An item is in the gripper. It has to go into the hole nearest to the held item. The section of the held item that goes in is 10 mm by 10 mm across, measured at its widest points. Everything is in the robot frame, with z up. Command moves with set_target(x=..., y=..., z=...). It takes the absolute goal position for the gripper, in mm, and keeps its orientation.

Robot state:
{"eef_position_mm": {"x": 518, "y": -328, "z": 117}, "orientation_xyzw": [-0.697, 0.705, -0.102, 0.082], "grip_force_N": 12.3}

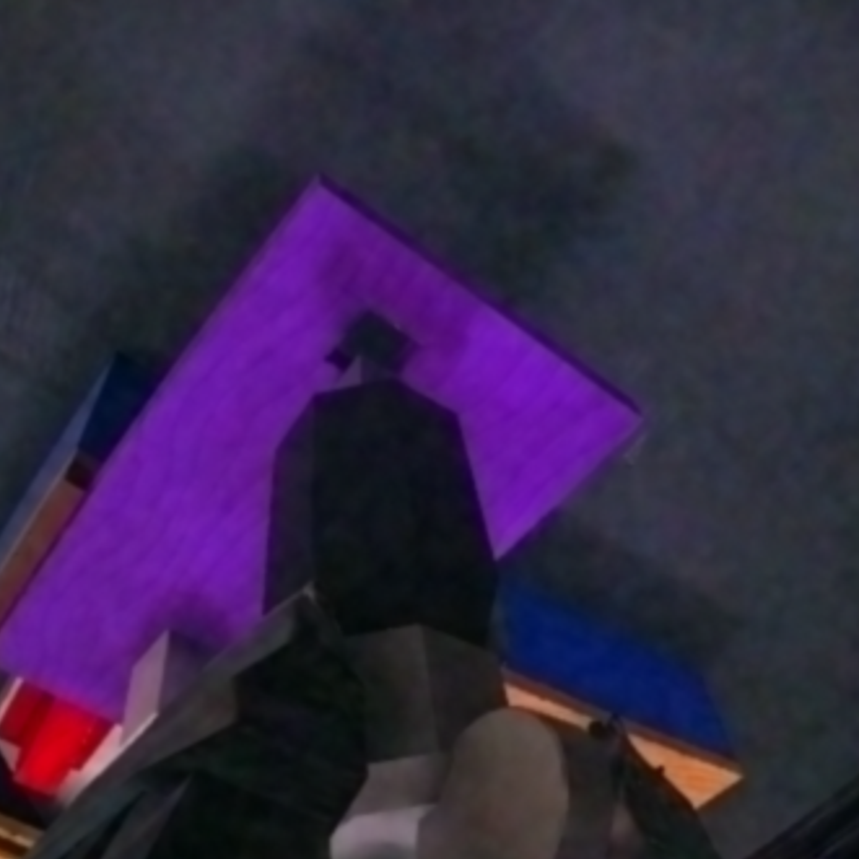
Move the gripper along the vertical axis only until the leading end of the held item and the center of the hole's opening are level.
set_target(x=518, y=-328, z=116)
